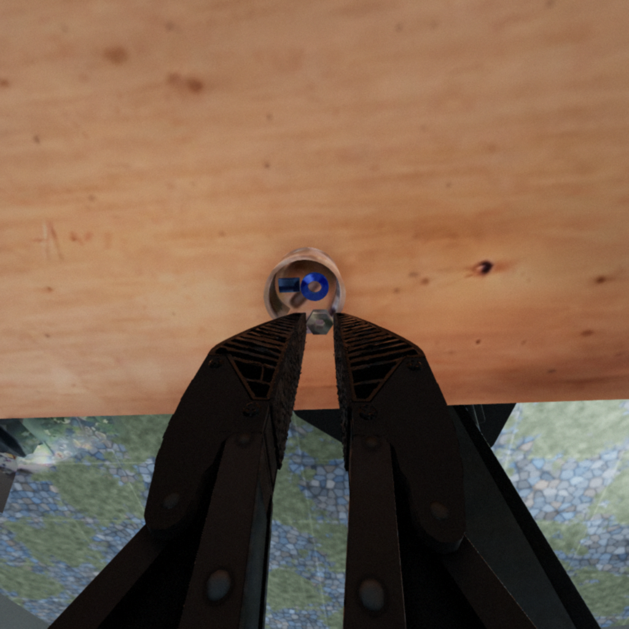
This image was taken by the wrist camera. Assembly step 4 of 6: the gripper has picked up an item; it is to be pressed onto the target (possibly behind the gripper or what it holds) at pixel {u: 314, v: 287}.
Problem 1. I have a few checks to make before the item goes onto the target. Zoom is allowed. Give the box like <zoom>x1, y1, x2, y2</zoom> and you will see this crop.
<zoom>260, 250, 360, 350</zoom>
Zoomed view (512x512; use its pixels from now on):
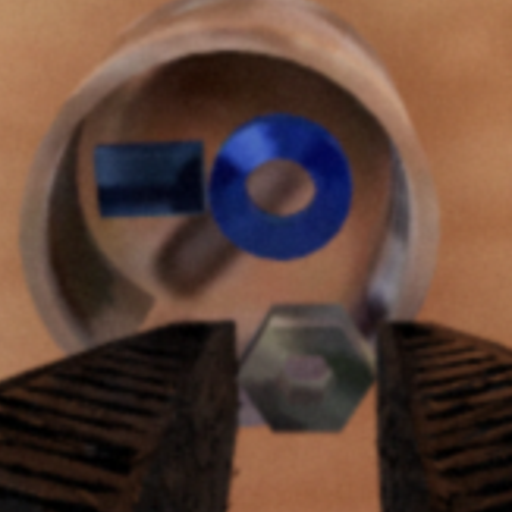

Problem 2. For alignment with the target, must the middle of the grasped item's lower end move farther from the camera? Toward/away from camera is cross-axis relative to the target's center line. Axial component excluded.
No

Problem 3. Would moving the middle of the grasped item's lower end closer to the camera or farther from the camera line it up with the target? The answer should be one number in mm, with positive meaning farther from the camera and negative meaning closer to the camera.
-7.6

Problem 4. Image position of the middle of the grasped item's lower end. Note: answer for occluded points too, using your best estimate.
(307, 356)

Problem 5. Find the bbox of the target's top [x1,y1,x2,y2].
[207, 123, 351, 260]

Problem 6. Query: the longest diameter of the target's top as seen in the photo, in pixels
144

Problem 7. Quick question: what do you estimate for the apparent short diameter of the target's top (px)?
136

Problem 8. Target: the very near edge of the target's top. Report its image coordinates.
(288, 123)

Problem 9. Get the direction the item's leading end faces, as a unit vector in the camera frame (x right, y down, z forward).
[0.05, -0.44, 0.90]

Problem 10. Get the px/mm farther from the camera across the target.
8.6

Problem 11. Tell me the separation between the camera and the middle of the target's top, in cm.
16.1 cm

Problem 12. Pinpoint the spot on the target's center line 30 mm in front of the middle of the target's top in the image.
(260, 296)

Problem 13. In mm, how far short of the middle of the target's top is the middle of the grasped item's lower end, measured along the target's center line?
24.9 mm

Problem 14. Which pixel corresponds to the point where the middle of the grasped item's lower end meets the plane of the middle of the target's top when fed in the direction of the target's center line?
(316, 263)

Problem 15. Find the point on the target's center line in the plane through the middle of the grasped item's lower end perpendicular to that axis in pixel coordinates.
(264, 276)

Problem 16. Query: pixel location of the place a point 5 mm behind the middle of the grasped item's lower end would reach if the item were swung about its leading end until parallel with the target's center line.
(305, 378)
